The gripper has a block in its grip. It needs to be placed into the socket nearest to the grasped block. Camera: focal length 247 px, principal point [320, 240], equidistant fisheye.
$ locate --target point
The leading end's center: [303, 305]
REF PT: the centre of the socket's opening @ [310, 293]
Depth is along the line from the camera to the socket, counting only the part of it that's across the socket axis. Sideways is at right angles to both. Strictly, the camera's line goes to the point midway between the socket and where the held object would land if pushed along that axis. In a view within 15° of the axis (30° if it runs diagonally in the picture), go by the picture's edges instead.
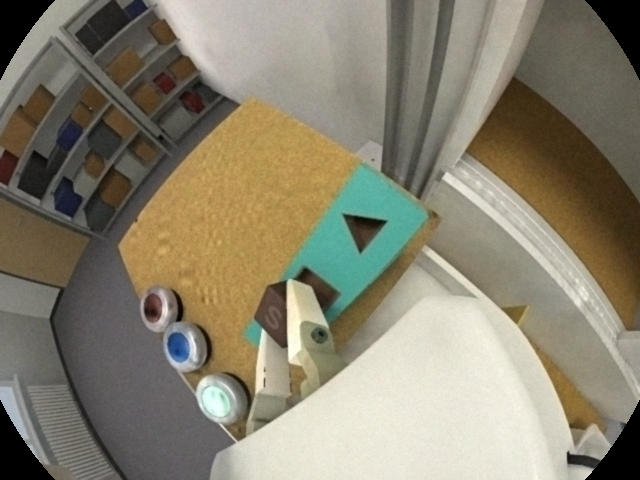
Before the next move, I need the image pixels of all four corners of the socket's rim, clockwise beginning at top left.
[304, 266], [339, 294], [316, 318], [284, 293]
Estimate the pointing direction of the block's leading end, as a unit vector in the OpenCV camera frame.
[0.54, -0.05, 0.84]
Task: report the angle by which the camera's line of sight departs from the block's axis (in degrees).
40 deg
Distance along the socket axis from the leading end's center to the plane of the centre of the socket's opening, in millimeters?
16 mm
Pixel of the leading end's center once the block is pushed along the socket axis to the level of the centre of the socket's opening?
[311, 294]
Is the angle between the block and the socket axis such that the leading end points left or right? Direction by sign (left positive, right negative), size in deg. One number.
-19
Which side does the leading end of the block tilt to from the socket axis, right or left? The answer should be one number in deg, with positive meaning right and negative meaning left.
19
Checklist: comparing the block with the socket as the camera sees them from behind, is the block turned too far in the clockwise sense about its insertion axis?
No
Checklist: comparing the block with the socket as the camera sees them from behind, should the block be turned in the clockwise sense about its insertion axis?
Yes
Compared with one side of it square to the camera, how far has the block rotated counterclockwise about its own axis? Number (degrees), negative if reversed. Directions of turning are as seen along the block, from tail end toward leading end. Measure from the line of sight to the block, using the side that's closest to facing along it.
30
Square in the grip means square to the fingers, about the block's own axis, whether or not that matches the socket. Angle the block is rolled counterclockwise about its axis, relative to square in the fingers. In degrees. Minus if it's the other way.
7
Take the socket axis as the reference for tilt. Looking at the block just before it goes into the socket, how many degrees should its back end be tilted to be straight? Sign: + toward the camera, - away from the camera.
-6°
